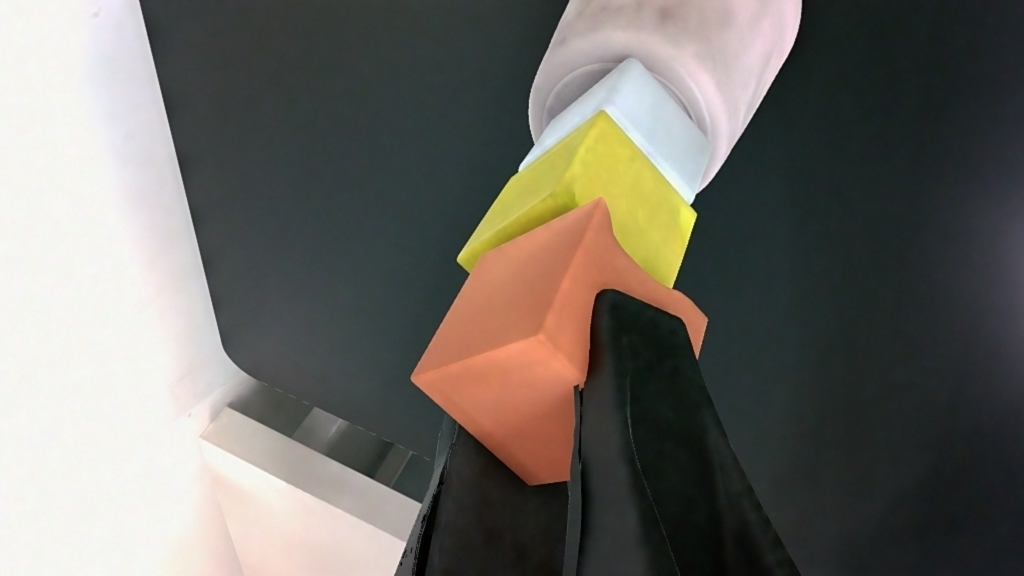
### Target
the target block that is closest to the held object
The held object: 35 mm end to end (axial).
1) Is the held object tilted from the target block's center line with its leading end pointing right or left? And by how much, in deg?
1° left

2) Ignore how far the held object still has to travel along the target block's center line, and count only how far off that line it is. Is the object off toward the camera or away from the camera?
toward the camera

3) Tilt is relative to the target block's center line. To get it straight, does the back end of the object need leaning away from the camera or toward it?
Toward the camera

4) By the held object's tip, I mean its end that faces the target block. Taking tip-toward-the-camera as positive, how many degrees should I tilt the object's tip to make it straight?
-2 degrees

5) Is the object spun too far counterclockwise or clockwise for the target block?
Clockwise

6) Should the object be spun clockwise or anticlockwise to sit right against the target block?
anticlockwise

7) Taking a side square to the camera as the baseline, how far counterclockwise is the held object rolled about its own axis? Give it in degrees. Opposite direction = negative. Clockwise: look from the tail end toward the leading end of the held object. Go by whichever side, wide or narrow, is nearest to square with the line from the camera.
-35

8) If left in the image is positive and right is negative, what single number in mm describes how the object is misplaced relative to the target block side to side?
-6.7 mm

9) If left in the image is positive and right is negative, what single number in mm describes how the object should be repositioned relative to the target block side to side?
+6.7 mm

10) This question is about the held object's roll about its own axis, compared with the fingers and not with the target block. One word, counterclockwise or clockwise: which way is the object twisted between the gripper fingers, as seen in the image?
clockwise
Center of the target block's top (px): (555, 285)
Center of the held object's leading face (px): (591, 284)
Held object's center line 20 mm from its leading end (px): (560, 357)
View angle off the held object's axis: 48°
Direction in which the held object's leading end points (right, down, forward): [0.36, -0.69, 0.63]
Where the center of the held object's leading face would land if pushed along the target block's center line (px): (593, 278)
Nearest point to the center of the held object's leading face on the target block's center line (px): (552, 290)
